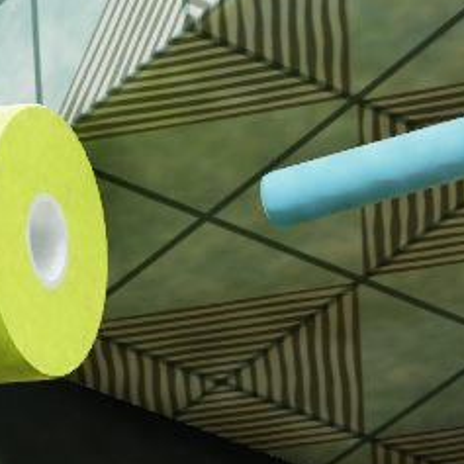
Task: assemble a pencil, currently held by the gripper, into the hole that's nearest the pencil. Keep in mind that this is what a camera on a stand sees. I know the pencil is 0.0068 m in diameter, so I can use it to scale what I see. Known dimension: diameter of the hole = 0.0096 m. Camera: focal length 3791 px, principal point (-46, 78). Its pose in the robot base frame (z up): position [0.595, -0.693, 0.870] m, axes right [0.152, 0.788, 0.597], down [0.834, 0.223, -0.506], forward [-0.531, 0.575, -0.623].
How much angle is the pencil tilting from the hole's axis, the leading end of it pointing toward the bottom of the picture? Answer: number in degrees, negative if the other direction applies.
+10
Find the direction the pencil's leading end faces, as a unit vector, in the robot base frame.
[-0.10, -0.44, -0.89]
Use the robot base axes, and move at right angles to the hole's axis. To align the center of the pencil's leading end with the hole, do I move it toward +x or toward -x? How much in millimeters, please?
+x, 3 mm
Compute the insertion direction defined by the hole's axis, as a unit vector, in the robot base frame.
[-0.29, -0.41, -0.86]
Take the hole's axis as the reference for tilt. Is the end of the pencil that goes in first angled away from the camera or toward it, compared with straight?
toward
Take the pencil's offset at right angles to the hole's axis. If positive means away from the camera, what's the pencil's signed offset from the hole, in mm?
+2 mm
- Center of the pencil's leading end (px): (268, 203)
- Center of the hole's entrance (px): (47, 240)
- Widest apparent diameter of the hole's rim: 80 px
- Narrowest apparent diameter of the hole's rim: 35 px
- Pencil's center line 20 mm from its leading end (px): (427, 158)
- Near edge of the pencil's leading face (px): (259, 203)
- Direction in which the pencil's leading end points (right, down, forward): [-0.89, 0.27, 0.36]
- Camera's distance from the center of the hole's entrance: 45.6 cm
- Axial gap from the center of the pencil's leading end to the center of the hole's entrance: 28 mm
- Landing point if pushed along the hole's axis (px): (54, 223)
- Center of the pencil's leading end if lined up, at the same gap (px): (262, 220)
